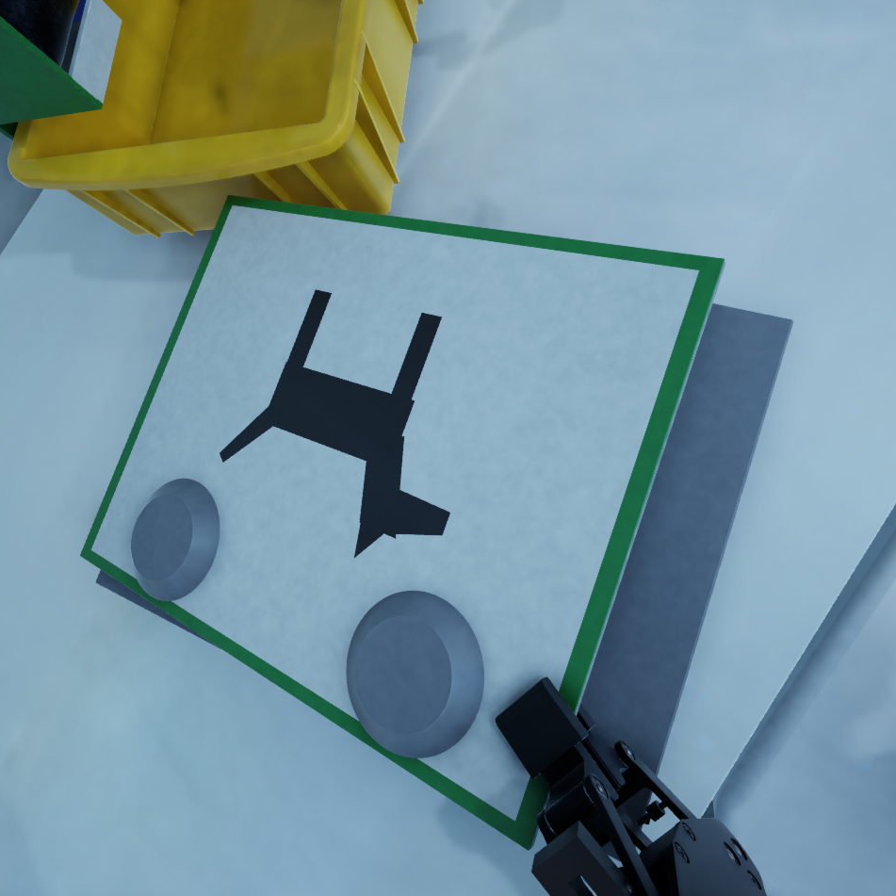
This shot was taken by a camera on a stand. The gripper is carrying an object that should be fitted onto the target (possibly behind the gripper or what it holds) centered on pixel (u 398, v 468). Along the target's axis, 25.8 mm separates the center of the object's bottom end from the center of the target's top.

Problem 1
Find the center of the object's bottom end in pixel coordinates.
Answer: (344, 438)

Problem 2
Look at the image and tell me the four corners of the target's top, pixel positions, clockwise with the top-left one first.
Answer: (247, 205), (796, 318), (630, 870), (92, 583)

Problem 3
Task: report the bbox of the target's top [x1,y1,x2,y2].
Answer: [92, 205, 796, 870]

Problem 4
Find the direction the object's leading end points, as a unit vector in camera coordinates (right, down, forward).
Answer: [0.44, 0.25, 0.86]

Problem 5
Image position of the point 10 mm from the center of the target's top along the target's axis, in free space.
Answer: (389, 464)

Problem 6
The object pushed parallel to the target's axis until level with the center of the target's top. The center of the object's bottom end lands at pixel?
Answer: (371, 450)

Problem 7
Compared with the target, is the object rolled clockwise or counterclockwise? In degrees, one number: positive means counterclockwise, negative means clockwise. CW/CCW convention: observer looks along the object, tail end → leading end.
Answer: -1

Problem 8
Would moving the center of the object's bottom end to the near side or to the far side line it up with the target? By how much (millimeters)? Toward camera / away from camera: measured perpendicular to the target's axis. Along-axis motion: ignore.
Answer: near side, 14.3 mm

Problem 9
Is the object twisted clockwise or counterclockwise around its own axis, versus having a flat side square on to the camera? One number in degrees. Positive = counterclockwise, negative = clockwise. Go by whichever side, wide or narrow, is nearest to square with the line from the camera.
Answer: +1

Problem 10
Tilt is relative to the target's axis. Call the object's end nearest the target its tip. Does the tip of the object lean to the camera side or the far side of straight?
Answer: It leans to the camera side, by 9°.

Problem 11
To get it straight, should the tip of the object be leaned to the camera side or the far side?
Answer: Lean it 9° to the far side.
